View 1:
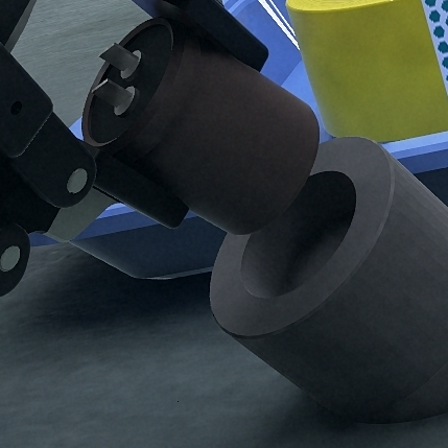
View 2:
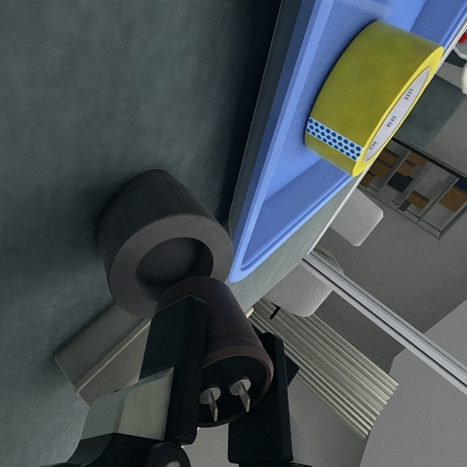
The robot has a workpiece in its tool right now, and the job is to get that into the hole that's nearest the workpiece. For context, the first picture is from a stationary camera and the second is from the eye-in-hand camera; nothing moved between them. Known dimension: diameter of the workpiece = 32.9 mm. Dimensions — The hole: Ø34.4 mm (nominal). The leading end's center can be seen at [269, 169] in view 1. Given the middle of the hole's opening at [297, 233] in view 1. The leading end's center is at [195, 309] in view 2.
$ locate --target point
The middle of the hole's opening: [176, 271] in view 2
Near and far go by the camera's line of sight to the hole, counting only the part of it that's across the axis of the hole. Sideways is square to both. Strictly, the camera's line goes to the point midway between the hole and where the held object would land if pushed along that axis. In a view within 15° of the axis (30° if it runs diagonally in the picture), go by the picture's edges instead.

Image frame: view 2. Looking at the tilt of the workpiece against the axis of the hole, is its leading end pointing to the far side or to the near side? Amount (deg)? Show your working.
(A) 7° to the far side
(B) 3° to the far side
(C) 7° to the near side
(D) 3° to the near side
If it were straight, the workpiece would be seen about 48° from end-on
It's seen about 41° from end-on
Its rear end leans 48 - 41 = 7° to the near side, so its leading end points to the far side
Final answer: A
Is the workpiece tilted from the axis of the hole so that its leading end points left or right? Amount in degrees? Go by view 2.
4° right
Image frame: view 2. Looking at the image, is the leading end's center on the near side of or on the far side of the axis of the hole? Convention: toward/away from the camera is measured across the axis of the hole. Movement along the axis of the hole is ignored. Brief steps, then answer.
View 2: leading end at [195, 309], hole at [176, 271]
View 1: leading end at [269, 169], hole at [297, 233]
Let g be the gap along the axis, d the offset away from view 2's camera, and s the offset to the right in view 2
s ≈ -0.1 mm
In view 2 it looks 17.1 mm out along the axis: 0.66 g + 0.75 d = 17.1
In view 1 it looks 13.5 mm out along the axis: 0.85 g - 0.2 d + 0.48 s = 13.5
Solving: g = 17.6 mm, d = 7.3 mm
Final answer: Far side
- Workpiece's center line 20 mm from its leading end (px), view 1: [198, 126]
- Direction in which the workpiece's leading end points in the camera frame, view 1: [0.71, 0.43, 0.56]
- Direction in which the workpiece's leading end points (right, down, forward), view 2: [-0.34, -0.43, 0.84]
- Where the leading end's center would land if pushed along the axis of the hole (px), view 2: [181, 282]
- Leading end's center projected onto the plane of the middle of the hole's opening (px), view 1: [321, 214]
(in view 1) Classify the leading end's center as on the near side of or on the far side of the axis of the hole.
Near side
